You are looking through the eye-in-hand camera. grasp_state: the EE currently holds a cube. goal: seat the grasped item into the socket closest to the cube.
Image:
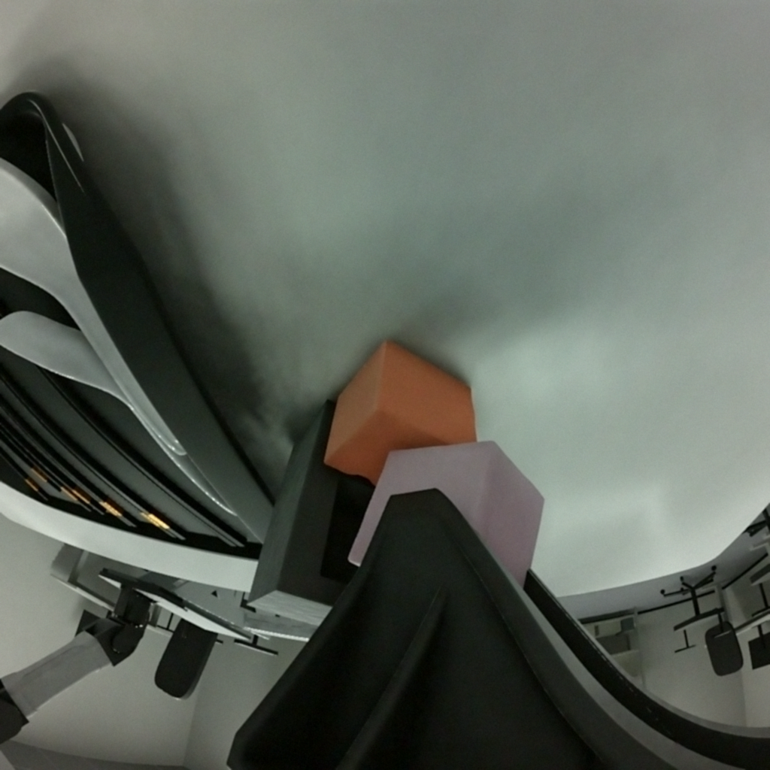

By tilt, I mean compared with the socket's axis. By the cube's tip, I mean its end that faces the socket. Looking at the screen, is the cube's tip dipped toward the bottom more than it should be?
No

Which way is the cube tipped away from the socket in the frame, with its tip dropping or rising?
rising

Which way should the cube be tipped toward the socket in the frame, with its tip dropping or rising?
dropping

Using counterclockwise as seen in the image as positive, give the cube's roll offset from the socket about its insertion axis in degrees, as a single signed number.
-3
